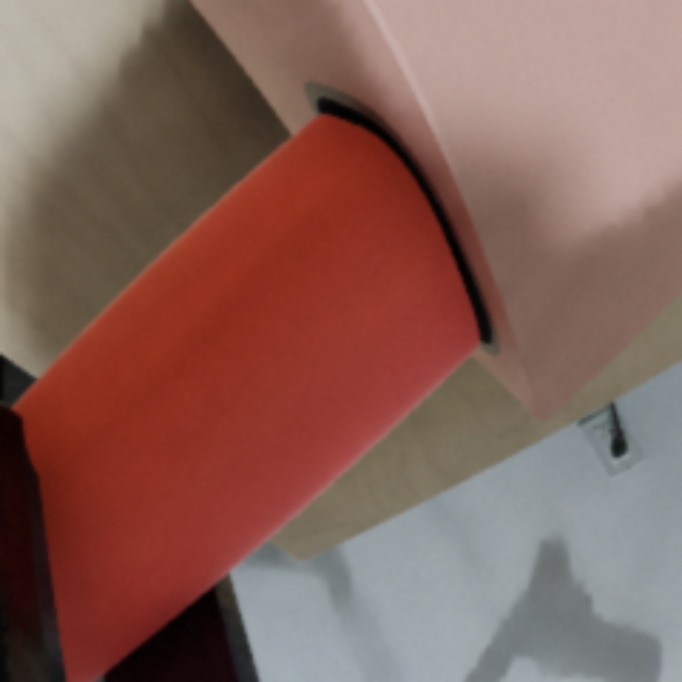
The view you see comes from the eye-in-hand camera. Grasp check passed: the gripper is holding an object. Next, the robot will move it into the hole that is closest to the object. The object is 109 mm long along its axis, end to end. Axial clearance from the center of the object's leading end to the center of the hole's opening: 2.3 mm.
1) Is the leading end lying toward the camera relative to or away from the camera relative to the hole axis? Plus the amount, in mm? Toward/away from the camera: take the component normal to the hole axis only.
toward, 2 mm

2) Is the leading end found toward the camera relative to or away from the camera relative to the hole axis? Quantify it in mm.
toward, 2 mm

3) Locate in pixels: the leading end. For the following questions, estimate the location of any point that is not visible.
[407, 240]

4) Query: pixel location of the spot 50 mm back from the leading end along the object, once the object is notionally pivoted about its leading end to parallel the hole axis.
[121, 488]

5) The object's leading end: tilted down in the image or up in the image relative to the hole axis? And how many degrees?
up, 2 deg

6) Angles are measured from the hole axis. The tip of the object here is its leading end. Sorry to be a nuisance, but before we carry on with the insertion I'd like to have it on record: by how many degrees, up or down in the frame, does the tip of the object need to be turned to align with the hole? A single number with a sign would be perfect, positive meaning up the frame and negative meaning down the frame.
-2°

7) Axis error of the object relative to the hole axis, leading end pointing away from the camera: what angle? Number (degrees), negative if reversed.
5

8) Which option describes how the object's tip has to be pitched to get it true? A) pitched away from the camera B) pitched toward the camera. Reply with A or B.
B

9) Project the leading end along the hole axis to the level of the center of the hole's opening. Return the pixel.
[419, 230]

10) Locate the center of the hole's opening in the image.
[414, 230]

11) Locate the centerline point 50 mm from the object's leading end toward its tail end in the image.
[123, 503]

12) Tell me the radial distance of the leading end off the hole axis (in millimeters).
2 mm

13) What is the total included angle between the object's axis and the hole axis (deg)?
5 deg
